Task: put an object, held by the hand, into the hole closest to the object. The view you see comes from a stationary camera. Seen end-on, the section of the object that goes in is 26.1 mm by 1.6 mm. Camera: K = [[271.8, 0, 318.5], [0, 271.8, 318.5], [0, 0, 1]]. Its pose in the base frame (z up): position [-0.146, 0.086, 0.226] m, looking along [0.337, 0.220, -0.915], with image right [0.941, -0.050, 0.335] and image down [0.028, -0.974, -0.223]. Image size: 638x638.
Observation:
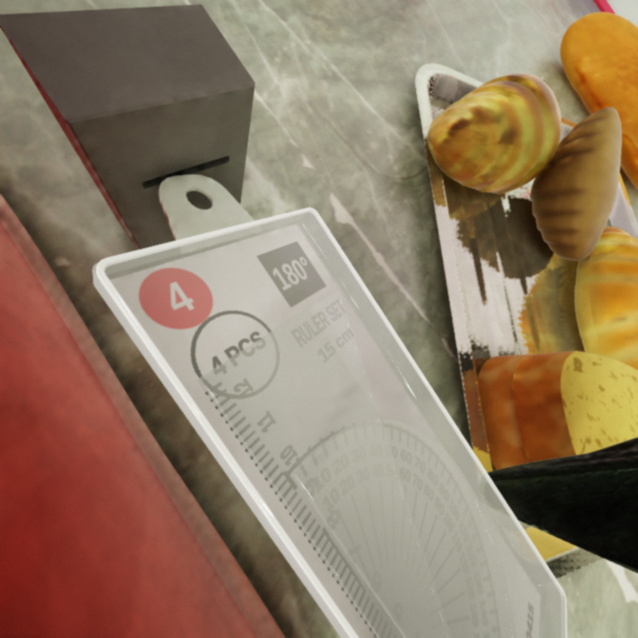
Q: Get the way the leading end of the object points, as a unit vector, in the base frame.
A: [-0.55, 0.83, 0.03]
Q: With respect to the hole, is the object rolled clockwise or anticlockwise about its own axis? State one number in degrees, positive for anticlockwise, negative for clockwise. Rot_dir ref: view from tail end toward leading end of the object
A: -18
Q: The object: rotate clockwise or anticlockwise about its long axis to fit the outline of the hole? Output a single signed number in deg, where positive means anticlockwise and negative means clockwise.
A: +18
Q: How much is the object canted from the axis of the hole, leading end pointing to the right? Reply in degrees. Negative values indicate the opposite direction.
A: +1
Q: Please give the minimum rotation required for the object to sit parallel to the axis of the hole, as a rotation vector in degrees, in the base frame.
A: [-2, -1, 0]
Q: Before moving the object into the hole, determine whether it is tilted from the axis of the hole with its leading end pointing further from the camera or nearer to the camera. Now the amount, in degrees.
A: Nearer, 2°
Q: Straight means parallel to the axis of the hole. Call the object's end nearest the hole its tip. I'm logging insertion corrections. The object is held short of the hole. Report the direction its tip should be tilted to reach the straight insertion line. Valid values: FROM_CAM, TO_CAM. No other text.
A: FROM_CAM
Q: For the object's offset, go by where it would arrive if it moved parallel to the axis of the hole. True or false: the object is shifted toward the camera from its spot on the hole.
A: True
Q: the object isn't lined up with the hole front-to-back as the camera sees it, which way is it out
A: forward, toward the camera
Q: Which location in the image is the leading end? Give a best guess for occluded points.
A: [183, 176]
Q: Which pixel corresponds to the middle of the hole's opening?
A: [188, 171]
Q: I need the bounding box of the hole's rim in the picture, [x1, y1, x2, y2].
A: [141, 155, 229, 189]
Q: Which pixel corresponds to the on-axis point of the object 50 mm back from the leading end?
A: [280, 321]
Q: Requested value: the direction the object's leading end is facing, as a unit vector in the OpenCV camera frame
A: [-0.55, -0.84, -0.03]
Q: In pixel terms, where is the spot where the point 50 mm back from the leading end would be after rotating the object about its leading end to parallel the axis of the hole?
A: [282, 320]
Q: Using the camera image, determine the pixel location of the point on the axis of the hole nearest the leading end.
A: [195, 180]
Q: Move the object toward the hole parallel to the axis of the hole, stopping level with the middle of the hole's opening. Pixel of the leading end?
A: [176, 166]
